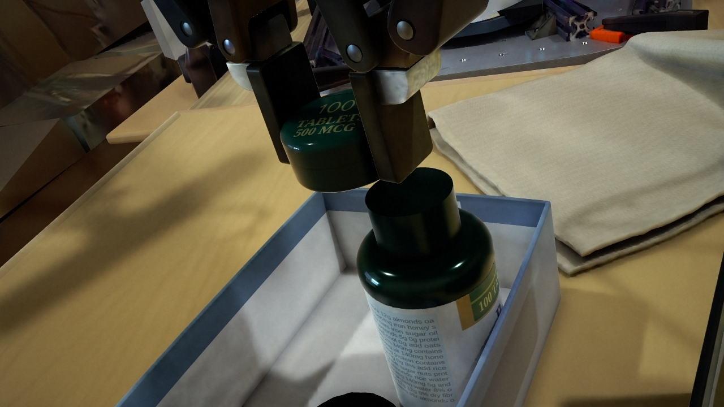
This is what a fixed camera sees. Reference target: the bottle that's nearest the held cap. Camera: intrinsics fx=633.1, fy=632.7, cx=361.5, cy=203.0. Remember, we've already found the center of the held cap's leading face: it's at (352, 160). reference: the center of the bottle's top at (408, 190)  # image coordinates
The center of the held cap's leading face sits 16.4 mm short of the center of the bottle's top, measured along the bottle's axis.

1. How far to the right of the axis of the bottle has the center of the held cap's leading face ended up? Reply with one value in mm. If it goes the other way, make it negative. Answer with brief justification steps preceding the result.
Bottom at (352, 160), bottle at (408, 190)
Gap along the axis ≈ 16.4 mm
Pushed straight on, it lands at (364, 200)
Its miss has a component of 45.1 px to the left
Scale that way ≈ 2.88 px/mm
Offset = 45.1 / 2.88 = 15.7 mm
So: -15.7
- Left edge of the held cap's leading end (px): (296, 176)
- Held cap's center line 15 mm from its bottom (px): (339, 120)
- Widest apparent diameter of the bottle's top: 90 px
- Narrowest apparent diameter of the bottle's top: 46 px
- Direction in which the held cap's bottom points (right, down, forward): [0.27, 0.81, 0.52]
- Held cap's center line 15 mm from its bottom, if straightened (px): (340, 120)
